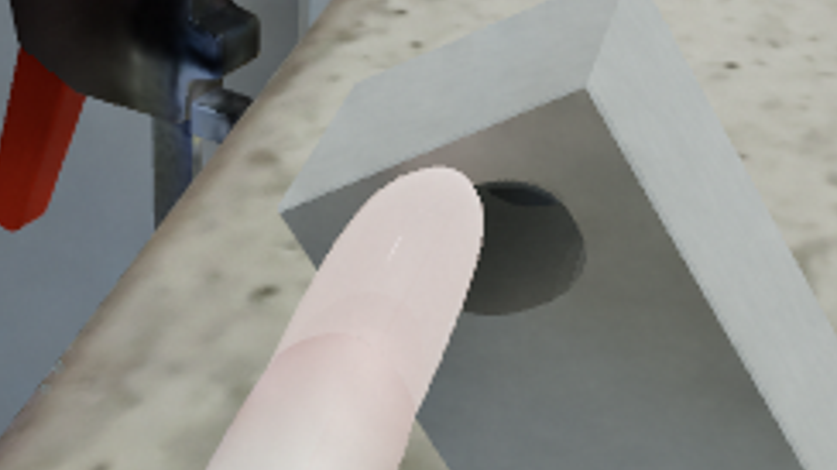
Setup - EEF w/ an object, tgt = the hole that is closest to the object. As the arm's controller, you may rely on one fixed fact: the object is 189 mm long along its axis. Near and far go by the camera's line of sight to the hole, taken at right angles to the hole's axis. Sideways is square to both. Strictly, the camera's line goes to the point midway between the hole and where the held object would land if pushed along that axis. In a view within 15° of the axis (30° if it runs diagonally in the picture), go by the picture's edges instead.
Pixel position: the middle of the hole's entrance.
(497, 249)
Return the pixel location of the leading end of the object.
(435, 192)
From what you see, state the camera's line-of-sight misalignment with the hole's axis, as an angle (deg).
34.4°
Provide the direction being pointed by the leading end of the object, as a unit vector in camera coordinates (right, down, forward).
[0.16, -0.49, 0.86]
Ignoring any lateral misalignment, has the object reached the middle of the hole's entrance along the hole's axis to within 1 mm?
yes
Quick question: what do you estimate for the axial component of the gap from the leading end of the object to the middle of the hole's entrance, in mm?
0 mm
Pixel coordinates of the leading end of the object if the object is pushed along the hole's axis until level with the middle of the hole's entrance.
(436, 192)
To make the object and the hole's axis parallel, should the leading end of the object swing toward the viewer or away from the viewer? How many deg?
away, 1.0°
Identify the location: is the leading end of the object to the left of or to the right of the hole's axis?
left
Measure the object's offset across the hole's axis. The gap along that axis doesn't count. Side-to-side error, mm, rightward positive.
-7 mm
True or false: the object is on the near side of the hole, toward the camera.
True
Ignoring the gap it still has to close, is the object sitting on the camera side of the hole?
Yes
